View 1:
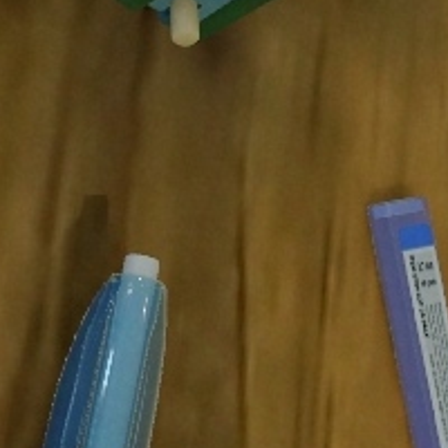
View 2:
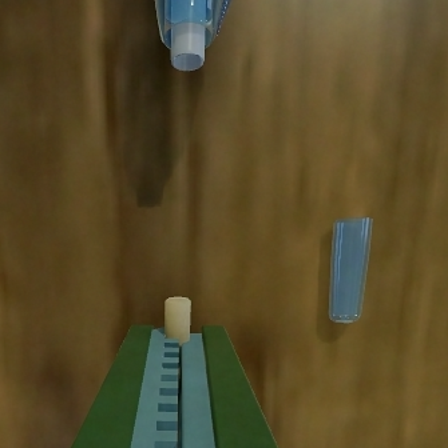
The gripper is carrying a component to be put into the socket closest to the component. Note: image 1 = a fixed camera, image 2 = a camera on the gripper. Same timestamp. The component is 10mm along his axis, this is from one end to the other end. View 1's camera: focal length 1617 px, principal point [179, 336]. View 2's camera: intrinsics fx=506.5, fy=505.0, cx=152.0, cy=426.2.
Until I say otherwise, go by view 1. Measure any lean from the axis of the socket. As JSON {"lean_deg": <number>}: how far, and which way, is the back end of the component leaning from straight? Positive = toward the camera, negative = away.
{"lean_deg": -15}
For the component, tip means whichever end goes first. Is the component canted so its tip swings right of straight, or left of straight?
Right
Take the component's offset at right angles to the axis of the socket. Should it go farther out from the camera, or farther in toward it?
Farther in toward the camera, 1 mm.
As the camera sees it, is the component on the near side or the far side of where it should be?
the far side
